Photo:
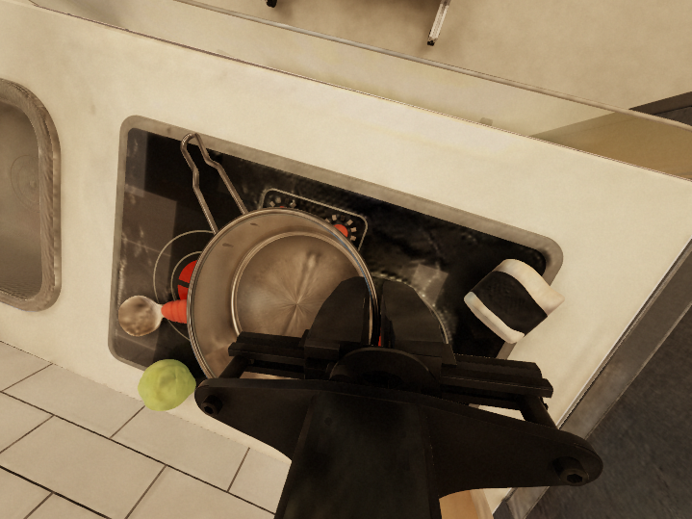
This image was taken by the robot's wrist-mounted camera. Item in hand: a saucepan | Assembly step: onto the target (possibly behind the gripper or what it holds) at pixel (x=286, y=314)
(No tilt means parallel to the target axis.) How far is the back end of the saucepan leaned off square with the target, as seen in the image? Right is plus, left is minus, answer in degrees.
-5°

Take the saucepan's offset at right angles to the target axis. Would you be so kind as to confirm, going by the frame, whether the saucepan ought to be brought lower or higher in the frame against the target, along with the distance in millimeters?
Lower, 20.0 mm

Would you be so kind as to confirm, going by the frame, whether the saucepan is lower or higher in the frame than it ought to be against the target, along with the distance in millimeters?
Higher, 20.0 mm

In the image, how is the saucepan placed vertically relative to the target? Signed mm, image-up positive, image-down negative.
+20.0 mm

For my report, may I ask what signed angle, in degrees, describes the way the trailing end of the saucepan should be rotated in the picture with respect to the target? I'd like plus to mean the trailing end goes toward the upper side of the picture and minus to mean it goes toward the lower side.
-15°

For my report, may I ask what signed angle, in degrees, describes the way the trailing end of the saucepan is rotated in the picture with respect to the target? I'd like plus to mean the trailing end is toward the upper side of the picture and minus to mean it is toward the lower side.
+15°

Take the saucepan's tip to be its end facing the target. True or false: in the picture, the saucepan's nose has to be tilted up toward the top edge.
True

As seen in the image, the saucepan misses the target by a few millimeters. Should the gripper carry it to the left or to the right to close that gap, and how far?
To the left, 14.9 mm

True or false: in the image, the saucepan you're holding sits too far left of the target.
False

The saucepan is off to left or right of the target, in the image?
Right
